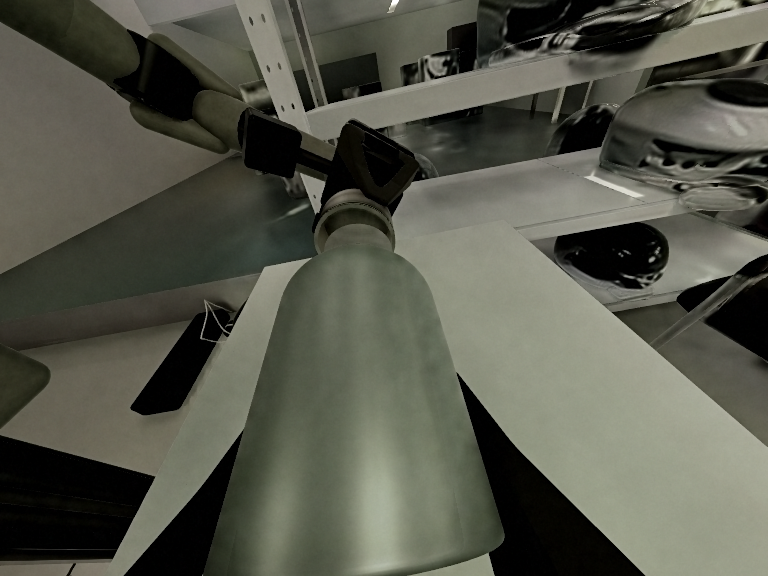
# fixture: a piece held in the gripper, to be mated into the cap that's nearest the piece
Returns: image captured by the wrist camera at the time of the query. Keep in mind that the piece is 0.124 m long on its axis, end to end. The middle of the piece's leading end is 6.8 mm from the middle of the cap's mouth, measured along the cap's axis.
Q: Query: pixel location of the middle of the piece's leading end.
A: (358, 253)
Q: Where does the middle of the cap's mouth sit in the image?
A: (355, 243)
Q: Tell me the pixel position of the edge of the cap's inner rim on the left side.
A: (317, 240)
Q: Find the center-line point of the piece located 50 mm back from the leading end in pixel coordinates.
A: (359, 319)
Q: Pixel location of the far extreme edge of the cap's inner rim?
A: (353, 273)
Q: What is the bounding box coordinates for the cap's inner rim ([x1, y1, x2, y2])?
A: [317, 207, 392, 273]
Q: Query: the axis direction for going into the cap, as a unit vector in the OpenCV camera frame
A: [-0.05, -0.65, 0.76]
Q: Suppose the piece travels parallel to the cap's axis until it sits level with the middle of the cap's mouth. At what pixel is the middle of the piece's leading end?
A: (359, 247)
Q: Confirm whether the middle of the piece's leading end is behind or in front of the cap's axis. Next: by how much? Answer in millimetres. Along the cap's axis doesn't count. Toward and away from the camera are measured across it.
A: behind, 3 mm
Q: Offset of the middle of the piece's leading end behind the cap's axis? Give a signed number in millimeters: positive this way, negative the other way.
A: 3
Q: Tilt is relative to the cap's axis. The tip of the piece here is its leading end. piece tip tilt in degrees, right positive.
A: -2.6
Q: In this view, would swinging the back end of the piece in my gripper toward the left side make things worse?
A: No
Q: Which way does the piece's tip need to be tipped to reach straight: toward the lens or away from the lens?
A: Away from the lens, by 5.8°.
